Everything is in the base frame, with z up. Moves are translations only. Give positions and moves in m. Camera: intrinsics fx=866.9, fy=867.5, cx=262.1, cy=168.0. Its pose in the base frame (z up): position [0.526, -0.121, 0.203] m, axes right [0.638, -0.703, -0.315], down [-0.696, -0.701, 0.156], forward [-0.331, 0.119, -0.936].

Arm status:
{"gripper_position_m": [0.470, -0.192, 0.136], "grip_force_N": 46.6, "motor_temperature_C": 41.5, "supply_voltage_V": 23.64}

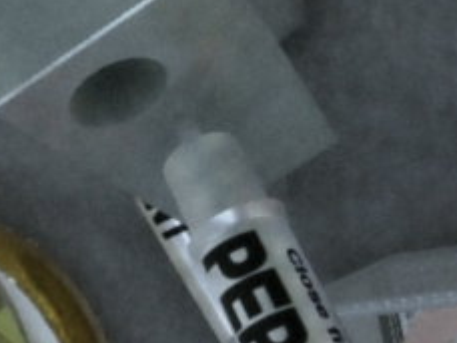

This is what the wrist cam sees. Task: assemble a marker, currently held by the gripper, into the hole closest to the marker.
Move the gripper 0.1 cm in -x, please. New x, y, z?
[0.469, -0.192, 0.136]
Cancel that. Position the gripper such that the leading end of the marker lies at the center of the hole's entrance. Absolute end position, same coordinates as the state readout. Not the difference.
[0.470, -0.186, 0.145]
